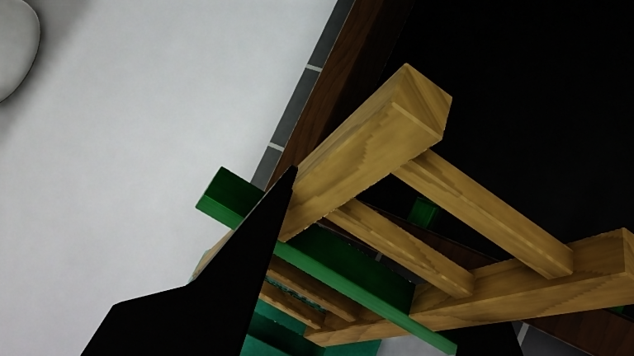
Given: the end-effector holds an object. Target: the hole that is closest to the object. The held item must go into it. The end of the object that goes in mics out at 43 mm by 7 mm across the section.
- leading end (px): x=264, y=302
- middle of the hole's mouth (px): x=268, y=331
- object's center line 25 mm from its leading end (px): x=302, y=286
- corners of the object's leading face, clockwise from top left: x=204, y=254, x=330, y=324, x=322, y=347, x=191, y=276
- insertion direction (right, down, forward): [-0.35, 0.20, 0.92]
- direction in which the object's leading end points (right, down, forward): [-0.46, 0.38, 0.80]
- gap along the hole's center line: 25.4 mm
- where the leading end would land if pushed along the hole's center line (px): x=246, y=297
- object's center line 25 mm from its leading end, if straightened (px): x=290, y=309
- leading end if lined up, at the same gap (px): x=290, y=342
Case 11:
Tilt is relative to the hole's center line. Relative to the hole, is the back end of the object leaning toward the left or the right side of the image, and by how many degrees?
Toward the right side, 7 degrees
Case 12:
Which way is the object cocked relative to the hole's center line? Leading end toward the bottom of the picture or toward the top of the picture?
down
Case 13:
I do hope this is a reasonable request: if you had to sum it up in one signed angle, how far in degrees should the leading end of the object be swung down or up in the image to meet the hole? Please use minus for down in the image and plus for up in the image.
+12°
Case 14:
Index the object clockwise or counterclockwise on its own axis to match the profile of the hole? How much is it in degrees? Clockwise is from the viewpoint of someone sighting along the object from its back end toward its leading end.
1° counterclockwise
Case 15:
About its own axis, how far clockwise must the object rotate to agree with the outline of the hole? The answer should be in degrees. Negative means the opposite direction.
-1
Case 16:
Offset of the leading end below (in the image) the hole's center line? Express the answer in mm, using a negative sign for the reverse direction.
-11.3
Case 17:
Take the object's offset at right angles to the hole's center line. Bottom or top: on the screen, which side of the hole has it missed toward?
top
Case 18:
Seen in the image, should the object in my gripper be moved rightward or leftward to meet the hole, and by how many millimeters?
Rightward, 7.8 mm
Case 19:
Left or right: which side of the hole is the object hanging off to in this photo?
left
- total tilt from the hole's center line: 14°
